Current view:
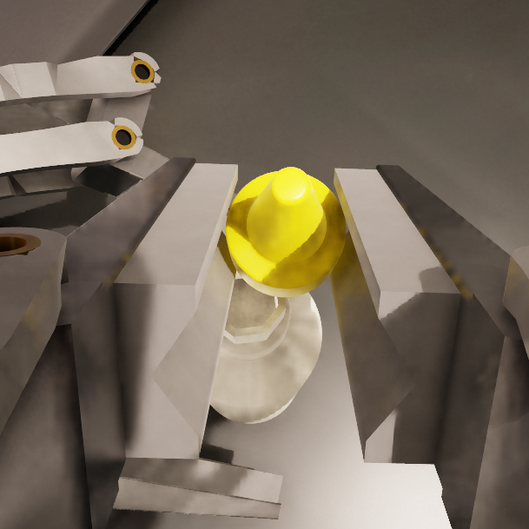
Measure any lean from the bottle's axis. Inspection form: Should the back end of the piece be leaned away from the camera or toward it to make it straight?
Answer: The back end should be leaned 5° away from the camera.
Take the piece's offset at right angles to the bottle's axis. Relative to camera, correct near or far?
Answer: Near
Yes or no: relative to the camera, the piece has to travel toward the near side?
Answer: Yes
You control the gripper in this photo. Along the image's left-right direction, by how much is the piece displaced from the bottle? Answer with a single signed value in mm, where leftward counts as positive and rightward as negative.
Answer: -6.6 mm
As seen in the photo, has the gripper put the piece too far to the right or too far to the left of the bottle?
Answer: It has put it too far to the right.
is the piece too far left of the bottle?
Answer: no
